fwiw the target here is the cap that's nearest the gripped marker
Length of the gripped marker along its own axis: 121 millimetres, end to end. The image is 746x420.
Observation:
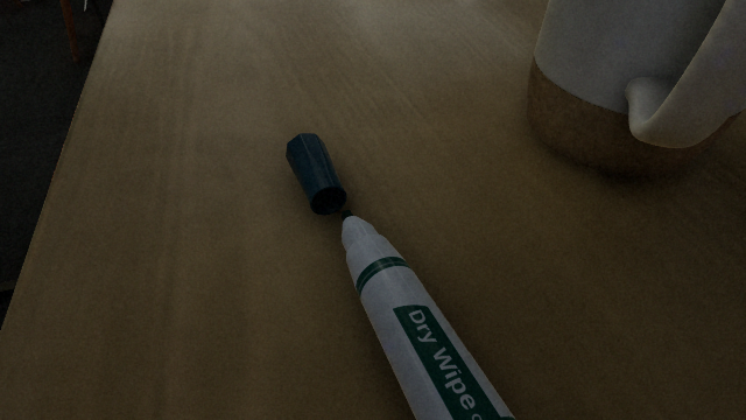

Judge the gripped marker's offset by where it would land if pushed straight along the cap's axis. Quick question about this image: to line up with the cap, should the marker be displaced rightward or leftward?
It should be displaced leftward.

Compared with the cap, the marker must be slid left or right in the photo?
Left

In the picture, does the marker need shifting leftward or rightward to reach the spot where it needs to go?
It needs shifting leftward.

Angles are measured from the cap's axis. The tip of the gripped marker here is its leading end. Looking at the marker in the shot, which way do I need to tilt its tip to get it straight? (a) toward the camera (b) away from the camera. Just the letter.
a

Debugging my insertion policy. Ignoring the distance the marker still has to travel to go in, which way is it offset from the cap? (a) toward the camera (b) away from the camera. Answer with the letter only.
b

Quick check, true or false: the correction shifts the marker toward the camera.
True

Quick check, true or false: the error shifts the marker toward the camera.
False
